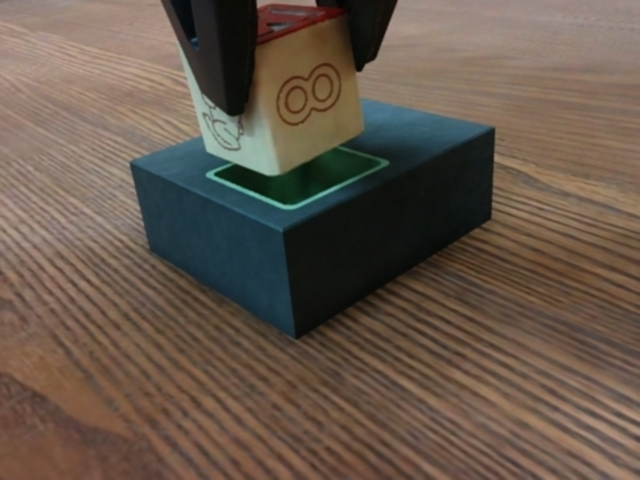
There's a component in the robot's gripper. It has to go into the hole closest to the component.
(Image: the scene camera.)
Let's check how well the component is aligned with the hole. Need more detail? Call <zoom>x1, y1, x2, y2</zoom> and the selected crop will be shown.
<zoom>140, 0, 490, 350</zoom>
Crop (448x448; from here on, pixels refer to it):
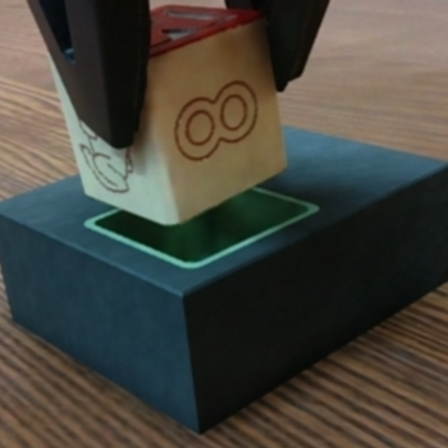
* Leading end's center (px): [185, 182]
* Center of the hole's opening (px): [200, 215]
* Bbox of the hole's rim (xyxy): [89, 176, 314, 265]
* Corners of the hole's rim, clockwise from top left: [89, 222], [207, 176], [314, 208], [192, 265]
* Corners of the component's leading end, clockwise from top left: [82, 196], [195, 143], [292, 168], [172, 230]
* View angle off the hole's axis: 68 degrees
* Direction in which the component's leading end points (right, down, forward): [0.16, 0.85, 0.51]
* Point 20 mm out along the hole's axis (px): [190, 118]
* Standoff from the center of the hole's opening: 7 mm
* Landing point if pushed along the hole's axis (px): [189, 215]
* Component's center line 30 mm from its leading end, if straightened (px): [167, 26]
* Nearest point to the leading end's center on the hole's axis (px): [197, 182]
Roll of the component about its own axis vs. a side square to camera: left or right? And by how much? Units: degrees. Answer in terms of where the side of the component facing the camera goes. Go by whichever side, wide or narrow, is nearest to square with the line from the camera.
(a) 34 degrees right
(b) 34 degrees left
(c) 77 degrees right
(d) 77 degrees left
a
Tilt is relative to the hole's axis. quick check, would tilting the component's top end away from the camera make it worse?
no
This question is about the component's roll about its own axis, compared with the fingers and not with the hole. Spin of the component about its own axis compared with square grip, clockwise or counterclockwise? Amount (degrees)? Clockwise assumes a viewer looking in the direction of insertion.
Counterclockwise, 11 degrees
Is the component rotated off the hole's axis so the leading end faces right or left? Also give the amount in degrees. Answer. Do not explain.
Right, 5 degrees
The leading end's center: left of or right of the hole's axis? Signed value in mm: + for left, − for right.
+2
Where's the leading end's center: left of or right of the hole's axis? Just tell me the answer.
Left
